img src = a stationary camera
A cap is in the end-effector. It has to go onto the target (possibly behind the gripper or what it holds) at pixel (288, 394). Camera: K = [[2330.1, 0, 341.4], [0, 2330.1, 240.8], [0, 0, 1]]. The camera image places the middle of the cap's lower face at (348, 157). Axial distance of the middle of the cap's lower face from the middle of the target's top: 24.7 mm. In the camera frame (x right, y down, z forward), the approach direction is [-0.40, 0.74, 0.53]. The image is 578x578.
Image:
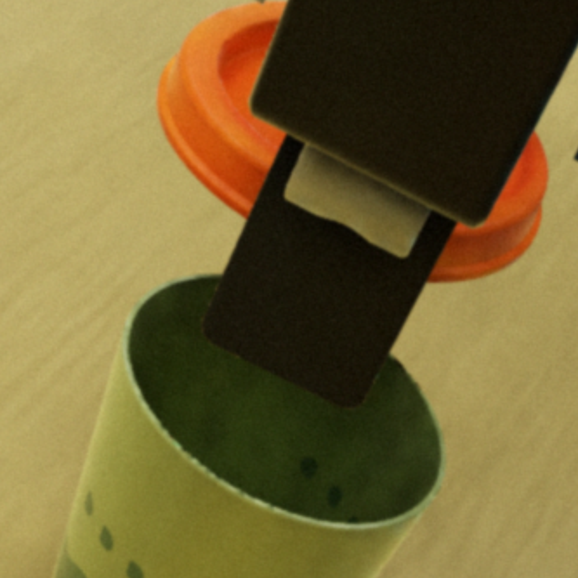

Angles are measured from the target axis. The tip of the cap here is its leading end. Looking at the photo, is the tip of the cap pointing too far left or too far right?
It's pointing too far right.
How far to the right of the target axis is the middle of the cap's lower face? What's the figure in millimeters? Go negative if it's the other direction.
-8
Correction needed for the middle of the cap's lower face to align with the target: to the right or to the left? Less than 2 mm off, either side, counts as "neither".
Right
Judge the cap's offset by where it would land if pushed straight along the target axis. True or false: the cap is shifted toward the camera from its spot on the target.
False
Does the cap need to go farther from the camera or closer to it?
Closer to the camera, by 18 mm.
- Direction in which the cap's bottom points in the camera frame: [-0.33, 0.77, 0.54]
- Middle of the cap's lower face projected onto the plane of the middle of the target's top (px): (273, 297)
